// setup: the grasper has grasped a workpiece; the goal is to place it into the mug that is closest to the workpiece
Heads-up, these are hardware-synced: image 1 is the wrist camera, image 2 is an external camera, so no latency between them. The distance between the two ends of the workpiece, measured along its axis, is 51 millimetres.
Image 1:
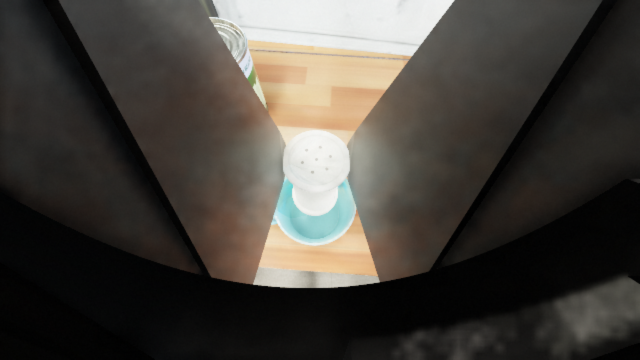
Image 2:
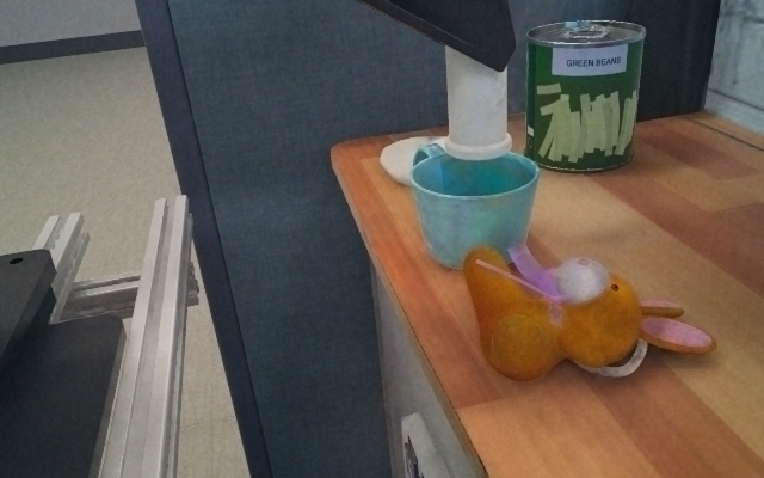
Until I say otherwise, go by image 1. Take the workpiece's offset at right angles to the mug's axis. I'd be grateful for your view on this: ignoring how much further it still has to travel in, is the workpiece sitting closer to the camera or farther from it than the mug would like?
farther
